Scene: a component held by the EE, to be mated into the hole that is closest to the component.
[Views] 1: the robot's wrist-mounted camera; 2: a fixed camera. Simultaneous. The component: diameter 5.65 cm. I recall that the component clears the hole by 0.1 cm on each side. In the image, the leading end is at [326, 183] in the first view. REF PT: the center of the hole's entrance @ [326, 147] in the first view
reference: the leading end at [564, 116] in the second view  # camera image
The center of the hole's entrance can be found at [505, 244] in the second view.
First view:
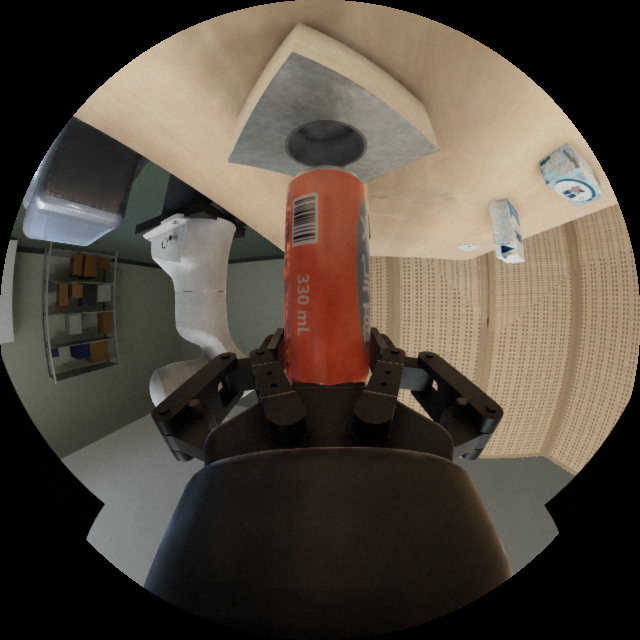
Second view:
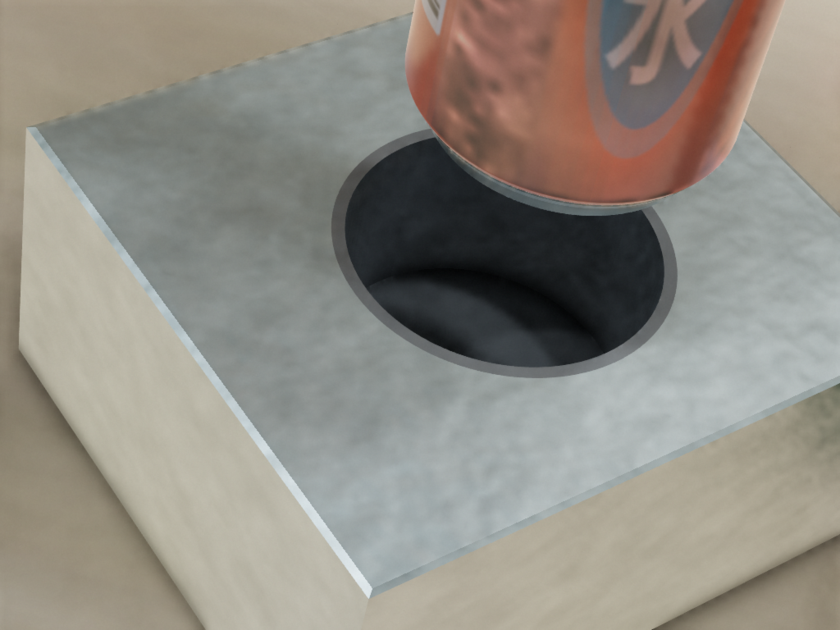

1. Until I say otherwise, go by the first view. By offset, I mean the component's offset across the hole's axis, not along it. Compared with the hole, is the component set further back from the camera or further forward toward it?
Further back
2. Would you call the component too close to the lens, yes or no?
No
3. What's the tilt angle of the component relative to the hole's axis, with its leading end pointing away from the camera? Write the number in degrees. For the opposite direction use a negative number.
+0.8
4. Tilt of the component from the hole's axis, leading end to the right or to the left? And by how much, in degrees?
right, 0.2°
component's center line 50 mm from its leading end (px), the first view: [327, 246]
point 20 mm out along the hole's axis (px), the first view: [326, 166]
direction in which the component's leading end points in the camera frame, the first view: [0.00, -1.00, -0.05]
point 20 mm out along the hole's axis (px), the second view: [528, 163]
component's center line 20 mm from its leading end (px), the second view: [589, 24]
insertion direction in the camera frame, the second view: [-0.16, 0.67, 0.72]
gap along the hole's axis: 33.1 mm
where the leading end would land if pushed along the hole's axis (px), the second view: [525, 253]
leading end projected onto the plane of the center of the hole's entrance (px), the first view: [325, 150]
